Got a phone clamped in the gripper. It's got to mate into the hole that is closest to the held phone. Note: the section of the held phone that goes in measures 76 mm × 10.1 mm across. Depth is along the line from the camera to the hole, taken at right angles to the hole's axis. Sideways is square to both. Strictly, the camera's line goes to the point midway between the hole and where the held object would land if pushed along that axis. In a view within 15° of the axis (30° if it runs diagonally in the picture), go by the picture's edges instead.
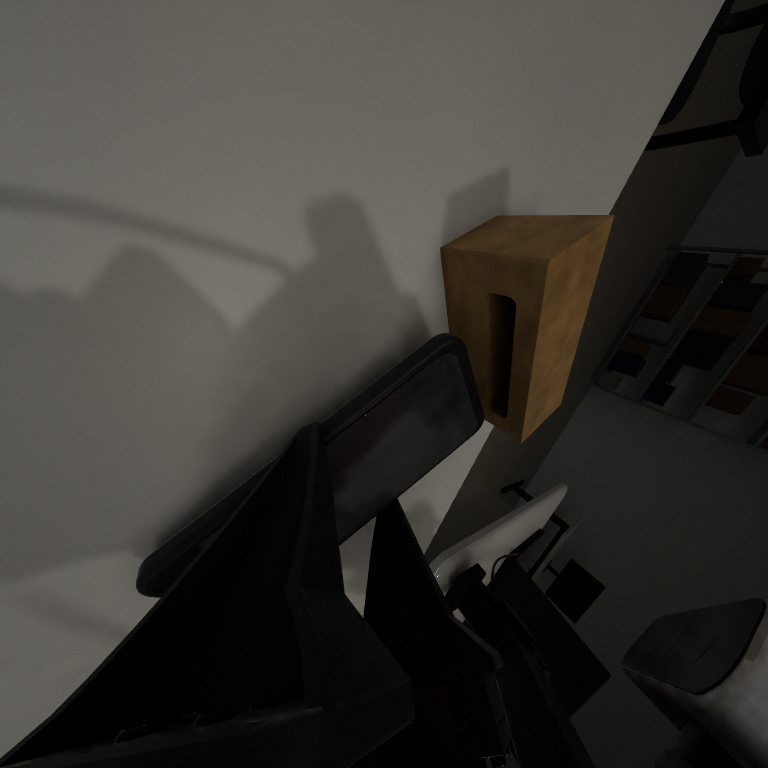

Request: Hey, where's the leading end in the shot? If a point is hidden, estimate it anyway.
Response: (472, 381)
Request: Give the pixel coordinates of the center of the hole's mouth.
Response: (497, 365)
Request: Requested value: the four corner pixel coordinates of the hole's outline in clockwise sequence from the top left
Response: (485, 291), (516, 298), (506, 420), (485, 407)
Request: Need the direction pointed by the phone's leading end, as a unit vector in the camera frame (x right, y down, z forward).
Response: [0.79, -0.61, 0.09]
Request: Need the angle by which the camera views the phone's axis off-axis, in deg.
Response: 70
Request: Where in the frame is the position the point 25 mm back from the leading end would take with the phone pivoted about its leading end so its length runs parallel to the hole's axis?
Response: (437, 409)
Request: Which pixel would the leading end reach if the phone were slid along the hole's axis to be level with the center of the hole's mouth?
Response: (494, 362)
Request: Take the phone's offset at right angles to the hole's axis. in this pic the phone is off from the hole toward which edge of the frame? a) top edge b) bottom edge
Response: a
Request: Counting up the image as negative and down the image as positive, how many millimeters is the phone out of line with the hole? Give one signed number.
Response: -2.2 mm
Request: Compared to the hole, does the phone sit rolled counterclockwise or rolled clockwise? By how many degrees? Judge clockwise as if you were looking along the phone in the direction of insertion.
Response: 1° counterclockwise
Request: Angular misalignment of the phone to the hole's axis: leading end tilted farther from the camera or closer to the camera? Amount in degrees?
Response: 12° closer
